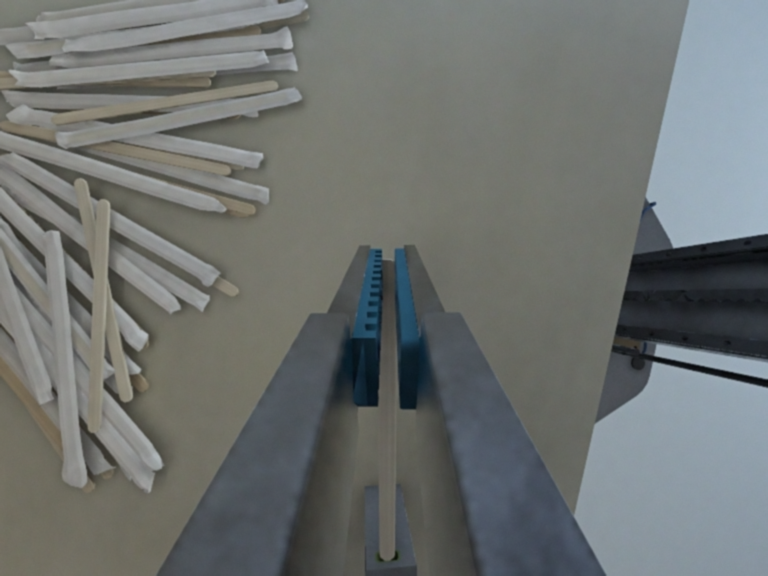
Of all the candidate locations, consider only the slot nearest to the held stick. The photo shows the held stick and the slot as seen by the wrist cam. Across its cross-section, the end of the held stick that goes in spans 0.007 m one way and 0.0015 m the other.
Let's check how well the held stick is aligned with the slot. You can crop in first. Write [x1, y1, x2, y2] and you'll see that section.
[310, 446, 440, 576]
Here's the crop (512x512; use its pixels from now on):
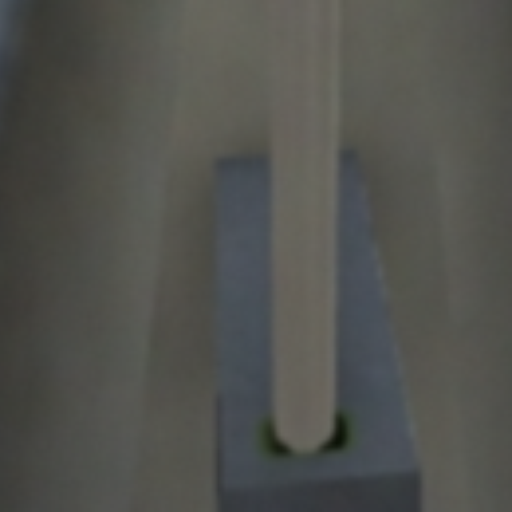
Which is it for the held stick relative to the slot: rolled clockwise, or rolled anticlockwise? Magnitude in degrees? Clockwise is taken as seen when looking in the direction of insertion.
clockwise, 5°
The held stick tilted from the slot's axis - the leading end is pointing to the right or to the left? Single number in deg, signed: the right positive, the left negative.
0
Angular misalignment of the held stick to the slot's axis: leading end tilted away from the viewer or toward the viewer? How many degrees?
away, 17°
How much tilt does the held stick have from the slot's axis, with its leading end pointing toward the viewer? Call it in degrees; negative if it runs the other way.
-17
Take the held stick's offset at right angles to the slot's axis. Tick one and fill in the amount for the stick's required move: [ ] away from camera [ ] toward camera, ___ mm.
Away from camera, 6 mm
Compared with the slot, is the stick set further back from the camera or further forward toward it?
Further forward
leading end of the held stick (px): [303, 444]
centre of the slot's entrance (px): [306, 433]
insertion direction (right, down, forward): [0.01, 1.00, -0.03]
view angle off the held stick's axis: 29°
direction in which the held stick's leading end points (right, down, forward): [0.00, 0.97, 0.26]
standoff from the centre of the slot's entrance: 4 mm
